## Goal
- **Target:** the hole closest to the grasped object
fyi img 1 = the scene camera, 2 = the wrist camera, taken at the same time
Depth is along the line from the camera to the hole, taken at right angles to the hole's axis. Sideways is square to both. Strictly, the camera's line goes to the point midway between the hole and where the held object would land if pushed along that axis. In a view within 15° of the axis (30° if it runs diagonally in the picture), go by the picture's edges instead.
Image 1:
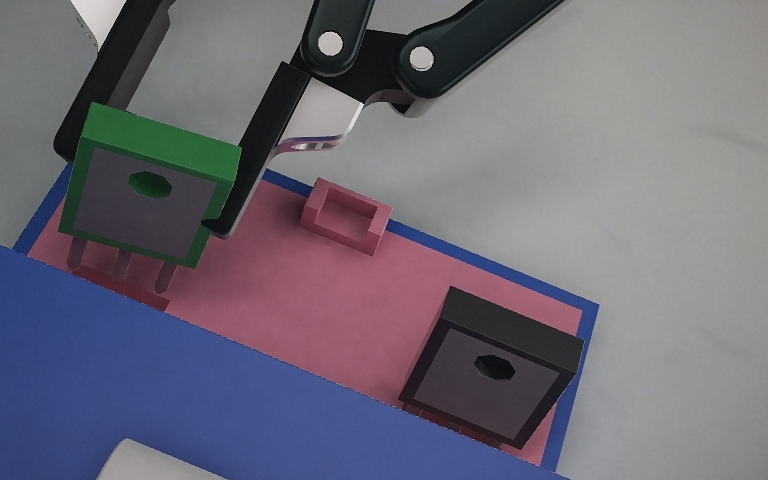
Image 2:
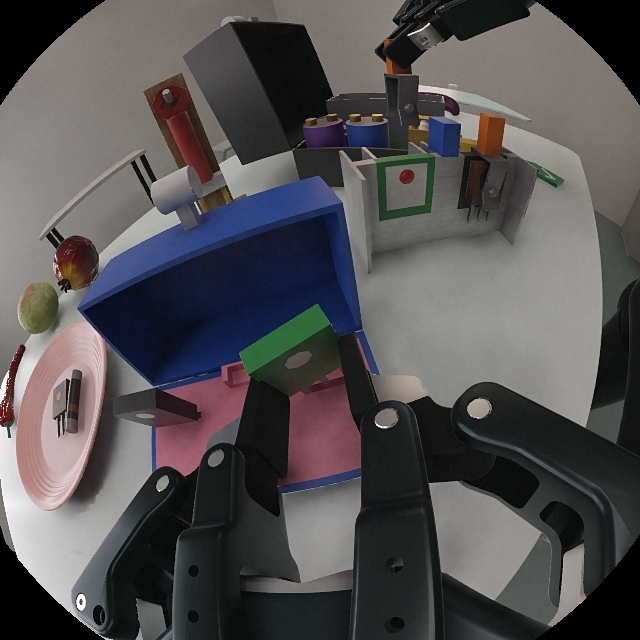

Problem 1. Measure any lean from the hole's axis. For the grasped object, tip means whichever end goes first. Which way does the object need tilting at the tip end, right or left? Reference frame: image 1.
Right

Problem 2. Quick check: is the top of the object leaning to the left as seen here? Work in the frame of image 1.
No.

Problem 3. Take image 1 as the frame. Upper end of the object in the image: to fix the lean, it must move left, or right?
left

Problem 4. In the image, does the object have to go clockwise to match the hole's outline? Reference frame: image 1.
Yes.

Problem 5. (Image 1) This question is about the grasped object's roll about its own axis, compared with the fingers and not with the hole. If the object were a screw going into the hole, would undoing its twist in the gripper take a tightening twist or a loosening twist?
It would take a tightening twist of 14 degrees.

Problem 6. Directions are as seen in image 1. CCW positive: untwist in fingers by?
-14°

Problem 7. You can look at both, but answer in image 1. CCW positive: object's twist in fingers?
+14°
